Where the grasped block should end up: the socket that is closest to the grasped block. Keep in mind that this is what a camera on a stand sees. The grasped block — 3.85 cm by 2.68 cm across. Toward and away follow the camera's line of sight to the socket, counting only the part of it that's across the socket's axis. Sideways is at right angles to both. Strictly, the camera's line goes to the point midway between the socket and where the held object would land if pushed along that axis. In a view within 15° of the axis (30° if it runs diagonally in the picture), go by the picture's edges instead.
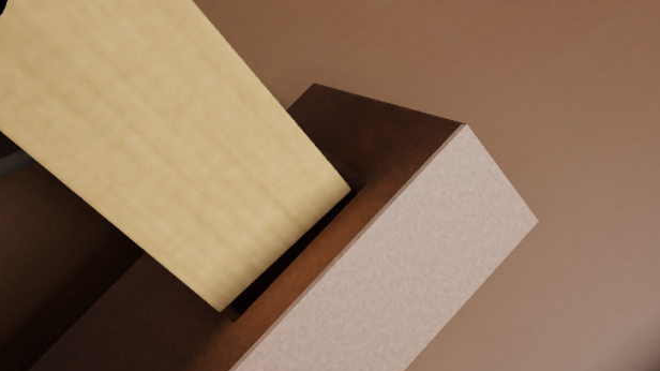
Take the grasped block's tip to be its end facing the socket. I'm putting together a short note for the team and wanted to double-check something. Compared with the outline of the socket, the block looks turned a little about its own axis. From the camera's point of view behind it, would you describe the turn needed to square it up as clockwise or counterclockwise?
Counterclockwise

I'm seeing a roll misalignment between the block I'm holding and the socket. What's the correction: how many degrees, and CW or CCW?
6° CCW

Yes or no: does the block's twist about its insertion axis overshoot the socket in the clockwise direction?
Yes

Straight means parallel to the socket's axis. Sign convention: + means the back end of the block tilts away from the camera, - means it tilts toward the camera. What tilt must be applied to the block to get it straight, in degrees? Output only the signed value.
+9

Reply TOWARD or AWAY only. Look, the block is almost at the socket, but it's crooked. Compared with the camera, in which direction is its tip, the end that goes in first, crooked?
AWAY

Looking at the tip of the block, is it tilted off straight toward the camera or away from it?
Away

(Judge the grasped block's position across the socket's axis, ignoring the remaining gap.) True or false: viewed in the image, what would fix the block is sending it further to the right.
True
